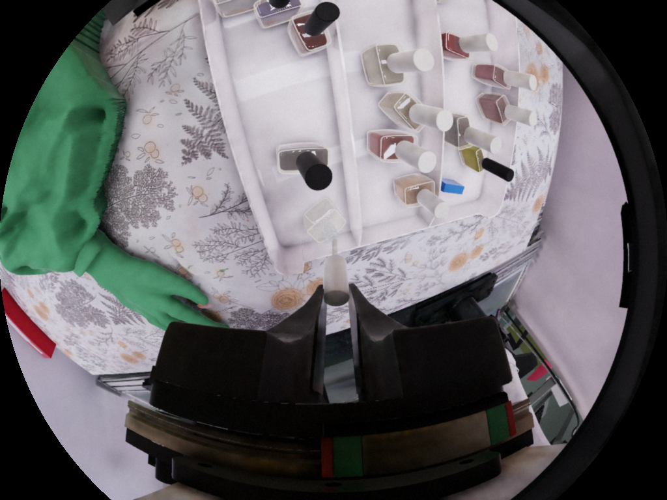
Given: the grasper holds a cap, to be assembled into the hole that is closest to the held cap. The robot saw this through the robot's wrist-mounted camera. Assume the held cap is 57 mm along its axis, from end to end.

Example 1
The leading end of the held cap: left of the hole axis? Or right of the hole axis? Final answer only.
Right
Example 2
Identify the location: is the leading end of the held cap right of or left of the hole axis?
Right
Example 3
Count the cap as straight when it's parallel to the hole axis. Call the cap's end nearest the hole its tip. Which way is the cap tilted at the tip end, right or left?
Right
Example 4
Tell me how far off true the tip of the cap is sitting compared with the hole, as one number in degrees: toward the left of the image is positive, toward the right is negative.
-13°
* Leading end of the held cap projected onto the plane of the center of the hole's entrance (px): (333,238)
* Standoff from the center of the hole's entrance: 2 mm
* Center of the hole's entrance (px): (331,238)
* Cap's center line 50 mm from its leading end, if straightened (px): (355,285)
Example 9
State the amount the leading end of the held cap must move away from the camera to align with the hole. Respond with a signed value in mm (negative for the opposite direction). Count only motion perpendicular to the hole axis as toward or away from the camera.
-1
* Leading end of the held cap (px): (334,239)
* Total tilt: 14°
